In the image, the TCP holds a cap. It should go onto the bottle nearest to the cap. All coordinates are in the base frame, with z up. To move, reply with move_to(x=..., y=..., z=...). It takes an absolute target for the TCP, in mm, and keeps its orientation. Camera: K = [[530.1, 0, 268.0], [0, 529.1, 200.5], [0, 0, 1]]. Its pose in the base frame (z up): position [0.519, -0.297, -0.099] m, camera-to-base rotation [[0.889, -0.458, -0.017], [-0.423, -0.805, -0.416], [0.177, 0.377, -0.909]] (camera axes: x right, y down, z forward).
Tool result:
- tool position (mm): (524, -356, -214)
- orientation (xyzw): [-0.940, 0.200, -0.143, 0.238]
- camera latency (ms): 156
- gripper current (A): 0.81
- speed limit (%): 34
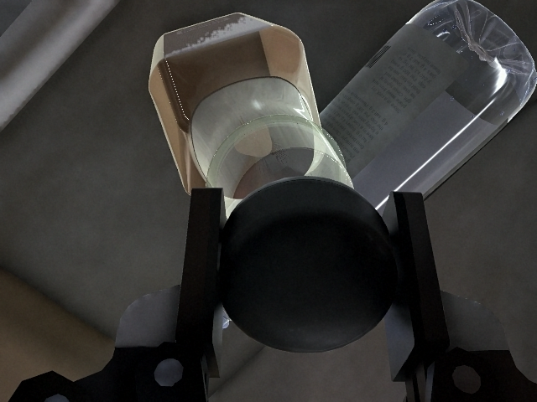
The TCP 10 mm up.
move_to(x=524, y=-356, z=-204)

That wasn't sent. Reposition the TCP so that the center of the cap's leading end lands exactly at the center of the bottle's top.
move_to(x=527, y=-348, z=-219)

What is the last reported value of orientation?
[-0.940, 0.200, -0.143, 0.238]
